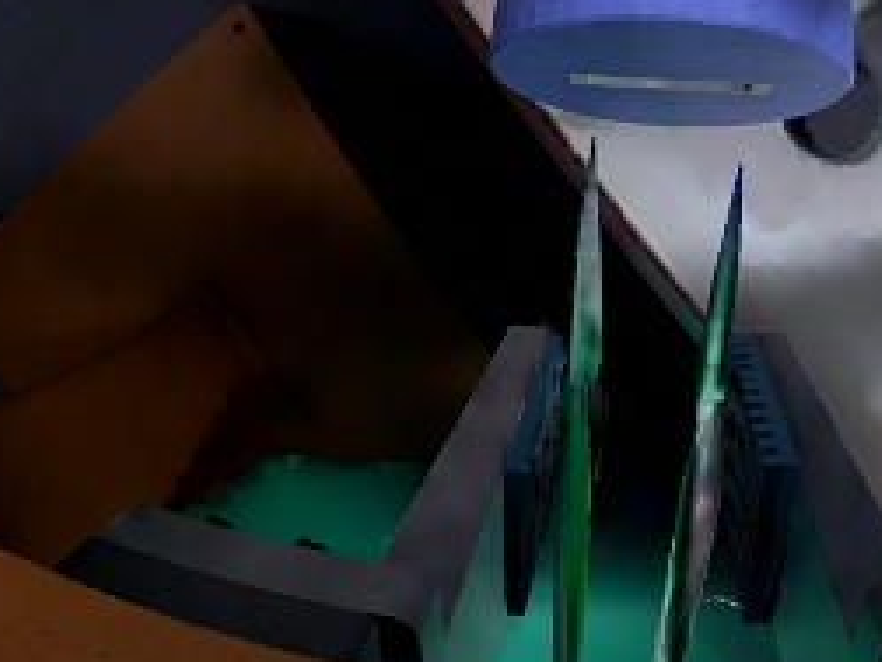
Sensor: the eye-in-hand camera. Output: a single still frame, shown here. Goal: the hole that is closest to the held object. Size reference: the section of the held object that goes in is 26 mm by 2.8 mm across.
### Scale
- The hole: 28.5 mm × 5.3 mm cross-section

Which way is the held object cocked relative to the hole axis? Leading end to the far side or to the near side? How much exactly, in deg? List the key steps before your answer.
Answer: If it were straight, the held object would be seen about 78° from end-on
It's seen about 78° from end-on
Its rear end leans 78 - 78 = 0°
So: 0 degrees
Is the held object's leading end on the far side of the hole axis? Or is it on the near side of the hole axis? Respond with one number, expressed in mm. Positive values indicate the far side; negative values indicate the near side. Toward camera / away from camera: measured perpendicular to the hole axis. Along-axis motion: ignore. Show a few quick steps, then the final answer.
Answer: Leading end at (669, 145), hole at (670, 84)
Gap along the axis ≈ 12.6 mm
Pushed straight in, it lands at (673, 71)
Its miss has a component of 13.3 px to the near side
Scale that way ≈ 1.7 px/mm
Offset = 13.3 / 1.7 = 7.8 mm
So: -7.8
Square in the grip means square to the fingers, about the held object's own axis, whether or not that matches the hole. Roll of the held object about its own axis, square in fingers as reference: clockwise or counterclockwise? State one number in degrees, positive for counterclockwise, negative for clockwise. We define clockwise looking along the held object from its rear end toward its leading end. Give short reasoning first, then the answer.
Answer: Across its leading end, its midline runs from (593, 136) to (742, 154)
Square in the fingers, that would run from (593, 139) to (745, 151)
So it's rolled about 11° clockwise
So: -11
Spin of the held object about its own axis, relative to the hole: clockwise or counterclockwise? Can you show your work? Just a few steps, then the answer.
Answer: Across its leading end, its midline runs from (593, 136) to (742, 154)
Matched to the hole, that would run from (593, 139) to (745, 151)
So it's rolled about 12° clockwise
So: clockwise
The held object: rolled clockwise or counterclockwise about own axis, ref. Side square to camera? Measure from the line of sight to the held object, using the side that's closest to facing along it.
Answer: clockwise
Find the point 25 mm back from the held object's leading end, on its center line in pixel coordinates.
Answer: (656, 300)
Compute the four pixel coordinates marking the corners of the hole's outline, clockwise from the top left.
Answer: (588, 75), (753, 84), (749, 92), (590, 84)
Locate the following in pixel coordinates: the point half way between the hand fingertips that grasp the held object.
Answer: (646, 401)
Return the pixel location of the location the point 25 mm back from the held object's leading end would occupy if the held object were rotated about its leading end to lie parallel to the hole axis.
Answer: (659, 300)
